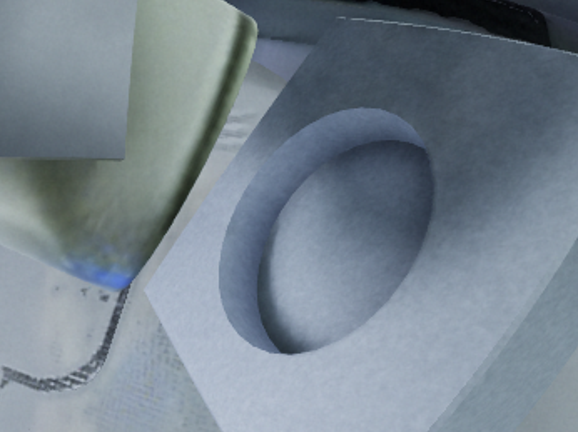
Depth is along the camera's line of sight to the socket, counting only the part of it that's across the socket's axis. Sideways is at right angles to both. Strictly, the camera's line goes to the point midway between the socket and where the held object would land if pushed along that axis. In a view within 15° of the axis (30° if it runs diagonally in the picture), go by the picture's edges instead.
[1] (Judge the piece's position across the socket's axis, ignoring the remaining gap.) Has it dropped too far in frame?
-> Yes
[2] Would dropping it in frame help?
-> No
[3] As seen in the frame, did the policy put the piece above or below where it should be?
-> Below
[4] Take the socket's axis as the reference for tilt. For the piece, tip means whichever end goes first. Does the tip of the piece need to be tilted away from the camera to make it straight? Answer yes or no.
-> yes
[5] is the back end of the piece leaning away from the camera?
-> yes
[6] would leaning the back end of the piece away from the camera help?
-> no
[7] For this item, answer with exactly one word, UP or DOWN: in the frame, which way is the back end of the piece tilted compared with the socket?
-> DOWN
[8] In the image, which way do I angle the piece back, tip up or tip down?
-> Tip down
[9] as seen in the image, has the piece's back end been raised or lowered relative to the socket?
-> it's been lowered.
